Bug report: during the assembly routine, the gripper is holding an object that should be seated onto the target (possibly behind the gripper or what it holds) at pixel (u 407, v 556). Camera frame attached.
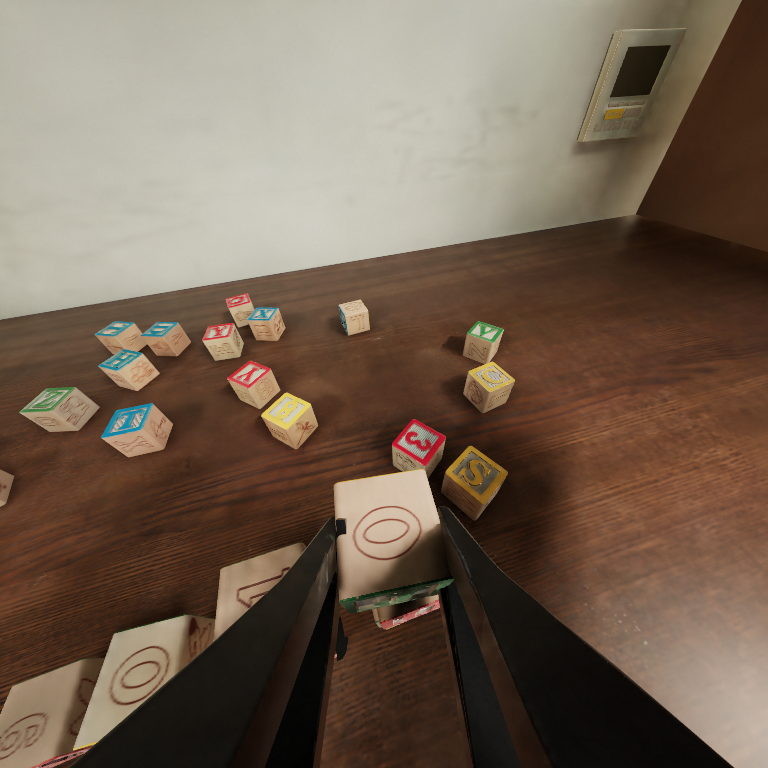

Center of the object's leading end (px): (387, 551)
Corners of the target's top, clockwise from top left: (359, 526), (428, 504), (464, 591), (380, 624)
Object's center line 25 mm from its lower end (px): (388, 529)
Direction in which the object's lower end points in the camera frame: [-0.01, 0.69, 0.72]
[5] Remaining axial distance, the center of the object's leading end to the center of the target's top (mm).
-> Unclear when looking along the axis: probably 0 to 11 mm. A look from the side would settle it.
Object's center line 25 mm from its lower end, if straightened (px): (383, 529)
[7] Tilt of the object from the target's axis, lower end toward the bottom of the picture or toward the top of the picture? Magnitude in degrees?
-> 0°
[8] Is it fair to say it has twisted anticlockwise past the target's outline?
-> No
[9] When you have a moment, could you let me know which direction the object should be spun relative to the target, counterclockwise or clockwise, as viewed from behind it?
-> Counterclockwise
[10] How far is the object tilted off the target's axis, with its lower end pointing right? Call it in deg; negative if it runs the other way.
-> -3
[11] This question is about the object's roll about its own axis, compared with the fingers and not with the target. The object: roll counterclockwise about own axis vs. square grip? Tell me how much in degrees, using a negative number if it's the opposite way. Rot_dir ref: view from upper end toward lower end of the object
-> 8
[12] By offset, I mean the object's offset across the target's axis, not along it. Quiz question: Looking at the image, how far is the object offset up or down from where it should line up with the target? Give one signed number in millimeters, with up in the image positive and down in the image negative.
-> +1.0 mm
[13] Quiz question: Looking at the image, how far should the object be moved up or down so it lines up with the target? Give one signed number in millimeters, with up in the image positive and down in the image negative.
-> -1.0 mm
